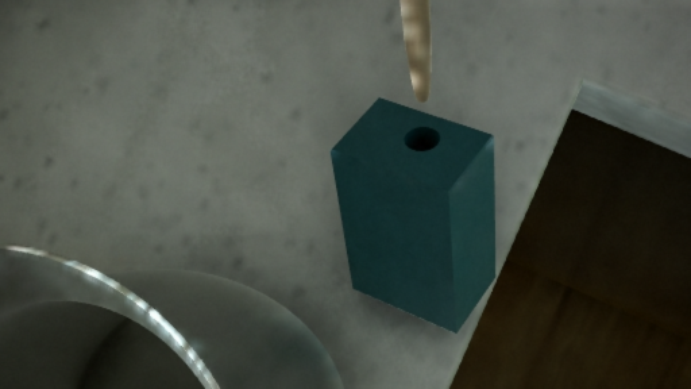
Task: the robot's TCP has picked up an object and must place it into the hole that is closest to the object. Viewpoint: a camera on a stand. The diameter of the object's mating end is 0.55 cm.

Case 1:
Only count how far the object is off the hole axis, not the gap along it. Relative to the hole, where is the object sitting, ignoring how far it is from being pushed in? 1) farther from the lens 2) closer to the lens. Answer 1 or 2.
2

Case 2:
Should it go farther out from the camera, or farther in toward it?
Farther out from the camera, 8.5 mm.

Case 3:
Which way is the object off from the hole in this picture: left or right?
right
